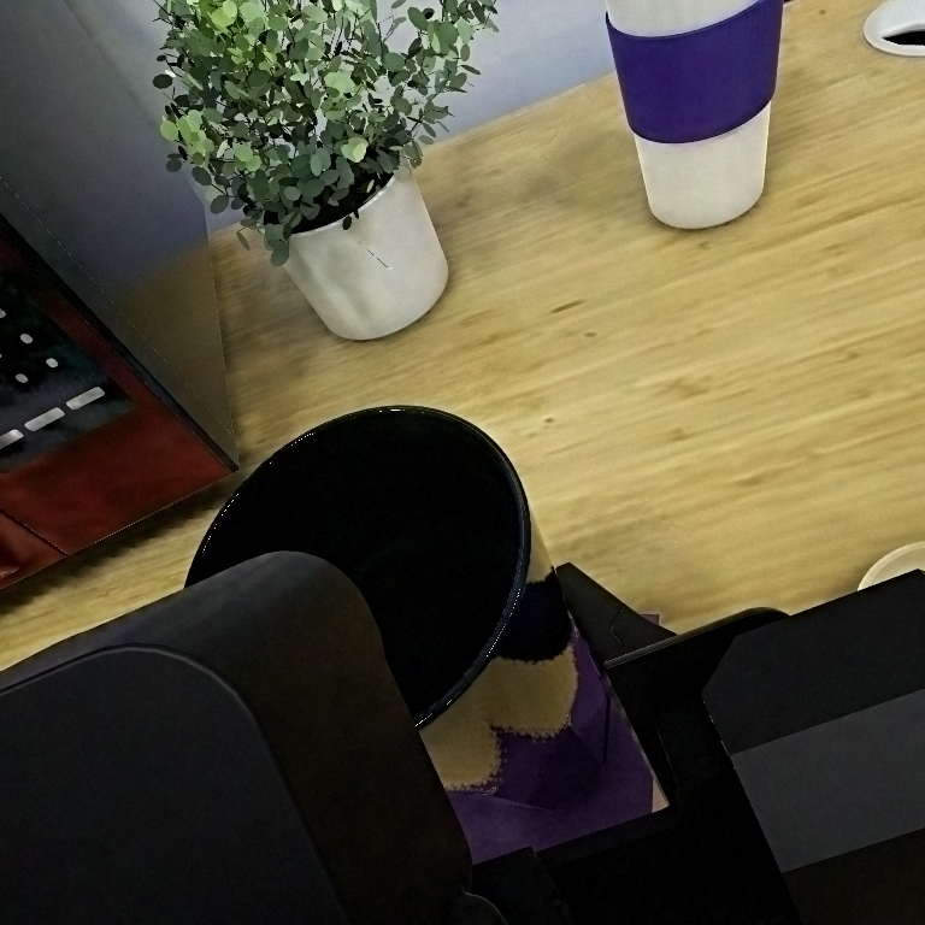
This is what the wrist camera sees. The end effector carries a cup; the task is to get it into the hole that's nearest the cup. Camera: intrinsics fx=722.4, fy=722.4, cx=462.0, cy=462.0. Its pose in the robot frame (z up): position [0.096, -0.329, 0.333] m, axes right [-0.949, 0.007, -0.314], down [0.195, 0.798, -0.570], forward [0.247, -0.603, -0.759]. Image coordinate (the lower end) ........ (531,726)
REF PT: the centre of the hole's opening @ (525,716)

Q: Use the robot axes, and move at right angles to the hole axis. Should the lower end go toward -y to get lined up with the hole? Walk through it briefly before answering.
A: Move to the right ≈ -2.4 mm, along [-1.00, 0.01, 0.00]
Move toward the bottom of the picture ≈ -4.1 mm, along [0.01, 1.00, 0.00]
y: -2.4 × 0.01 + -4.1 × 1.0 = -4.1 mm
Final answer: Yes

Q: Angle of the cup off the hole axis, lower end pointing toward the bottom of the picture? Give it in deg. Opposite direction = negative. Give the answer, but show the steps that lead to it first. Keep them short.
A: Lower end at (531,726)
50 mm back along its center line: (481,682)
If it were straight, that would be at (489,675)
The difference has a component of 6.4 px toward the bottom of the picture
At about 3.46 px/mm, that's 6.4 / 3.46 = 1.8 mm
Its rear end leans asin(1.8 / 50) = 2° that way, so its lower end points toward the top of the picture
Final answer: -2

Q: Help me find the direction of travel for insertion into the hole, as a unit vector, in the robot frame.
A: [0.00, 0.00, -1.00]

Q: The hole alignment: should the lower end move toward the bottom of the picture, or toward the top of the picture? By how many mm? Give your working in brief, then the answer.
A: Lower end at (531,726), hole at (525,716)
Gap along the axis ≈ 2.1 mm
Pushed straight in, it lands at (533,728)
Its miss has a component of 12.3 px toward the bottom of the picture
Scale that way ≈ 2.99 px/mm
Offset = 12.3 / 2.99 = 4.1 mm
Final answer: Up, 4.1 mm

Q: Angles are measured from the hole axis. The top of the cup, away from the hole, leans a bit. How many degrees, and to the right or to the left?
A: 3° to the left

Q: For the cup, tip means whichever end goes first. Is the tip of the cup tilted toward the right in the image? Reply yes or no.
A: yes

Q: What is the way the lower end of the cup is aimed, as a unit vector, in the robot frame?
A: [-0.05, -0.04, -1.00]
